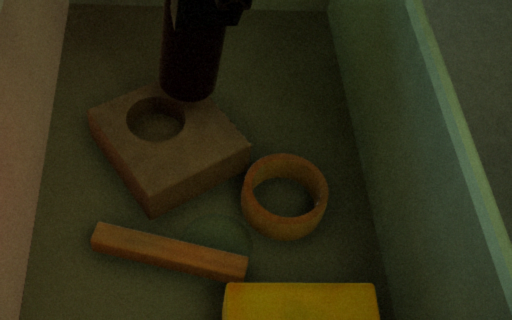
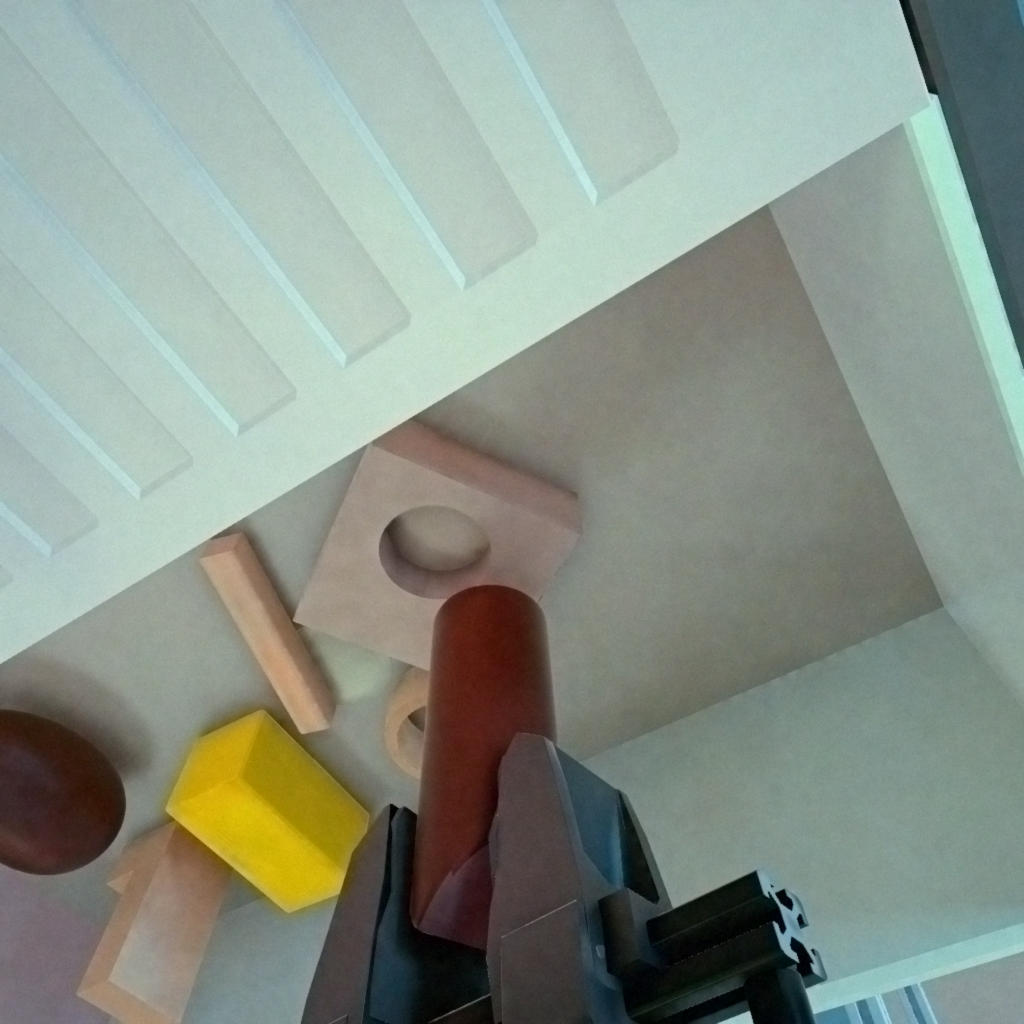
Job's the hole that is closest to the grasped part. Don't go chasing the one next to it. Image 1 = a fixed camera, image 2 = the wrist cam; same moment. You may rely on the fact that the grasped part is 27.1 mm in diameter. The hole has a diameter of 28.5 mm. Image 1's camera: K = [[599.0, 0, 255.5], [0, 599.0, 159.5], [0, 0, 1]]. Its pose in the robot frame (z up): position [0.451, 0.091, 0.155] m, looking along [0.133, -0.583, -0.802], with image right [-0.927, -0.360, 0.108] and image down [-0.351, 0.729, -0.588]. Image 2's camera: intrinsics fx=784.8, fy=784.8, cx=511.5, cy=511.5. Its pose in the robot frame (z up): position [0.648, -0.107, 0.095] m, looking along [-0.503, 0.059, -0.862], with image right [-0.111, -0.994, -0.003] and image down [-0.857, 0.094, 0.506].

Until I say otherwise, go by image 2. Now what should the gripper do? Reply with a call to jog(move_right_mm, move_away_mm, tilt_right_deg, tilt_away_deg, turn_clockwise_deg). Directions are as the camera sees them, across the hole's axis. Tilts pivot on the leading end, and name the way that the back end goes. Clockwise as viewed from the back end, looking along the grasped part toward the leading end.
jog(-15.2, -6.9, -2, -4, 0)
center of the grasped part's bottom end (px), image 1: (187, 80)
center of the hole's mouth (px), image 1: (156, 118)
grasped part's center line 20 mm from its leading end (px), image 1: (191, 50)
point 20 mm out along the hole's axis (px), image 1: (154, 90)
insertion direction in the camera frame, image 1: [-0.11, 0.59, 0.80]
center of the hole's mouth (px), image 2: (435, 553)
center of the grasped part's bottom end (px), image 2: (490, 627)
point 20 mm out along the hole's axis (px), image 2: (427, 601)
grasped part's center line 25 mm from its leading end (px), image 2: (490, 707)
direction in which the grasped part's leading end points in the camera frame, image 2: [-0.03, -0.56, 0.83]
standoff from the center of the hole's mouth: 18.7 mm
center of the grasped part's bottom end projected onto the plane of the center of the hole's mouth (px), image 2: (492, 581)
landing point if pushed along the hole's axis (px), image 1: (186, 107)
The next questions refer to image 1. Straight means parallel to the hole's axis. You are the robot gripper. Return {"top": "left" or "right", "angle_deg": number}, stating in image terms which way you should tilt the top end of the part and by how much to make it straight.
{"top": "left", "angle_deg": 4.1}
